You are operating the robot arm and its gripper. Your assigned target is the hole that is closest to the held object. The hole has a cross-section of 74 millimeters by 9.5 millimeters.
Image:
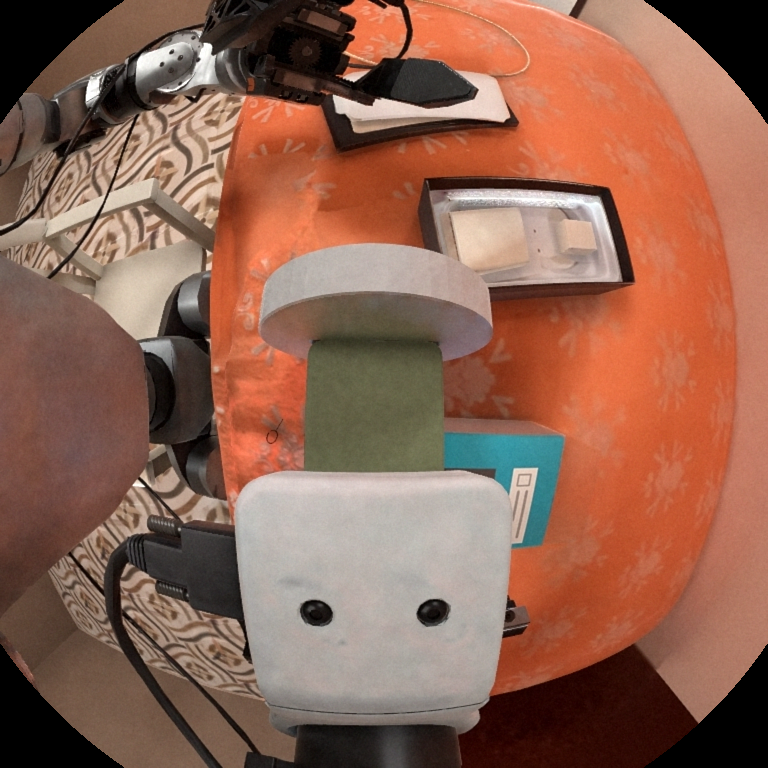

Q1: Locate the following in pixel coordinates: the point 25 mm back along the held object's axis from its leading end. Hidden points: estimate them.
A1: [374, 386]
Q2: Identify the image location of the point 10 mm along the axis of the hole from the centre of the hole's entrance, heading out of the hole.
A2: [375, 360]
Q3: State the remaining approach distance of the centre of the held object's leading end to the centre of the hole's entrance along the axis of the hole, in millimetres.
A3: 0.2 mm
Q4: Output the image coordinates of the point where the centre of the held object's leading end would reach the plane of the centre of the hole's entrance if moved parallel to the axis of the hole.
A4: [375, 341]
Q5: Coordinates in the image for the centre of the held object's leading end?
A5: [375, 341]
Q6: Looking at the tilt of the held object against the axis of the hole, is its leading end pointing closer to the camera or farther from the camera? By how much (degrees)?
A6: 0.8° farther
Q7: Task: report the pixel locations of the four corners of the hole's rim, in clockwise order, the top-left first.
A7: [307, 339], [443, 341], [439, 346], [311, 344]
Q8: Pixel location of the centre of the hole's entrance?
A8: [375, 342]
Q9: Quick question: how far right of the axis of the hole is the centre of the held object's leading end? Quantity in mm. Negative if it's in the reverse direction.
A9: -0.1
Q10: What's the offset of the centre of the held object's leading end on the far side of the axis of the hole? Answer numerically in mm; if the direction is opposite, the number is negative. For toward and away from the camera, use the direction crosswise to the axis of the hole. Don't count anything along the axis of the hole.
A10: -2.8
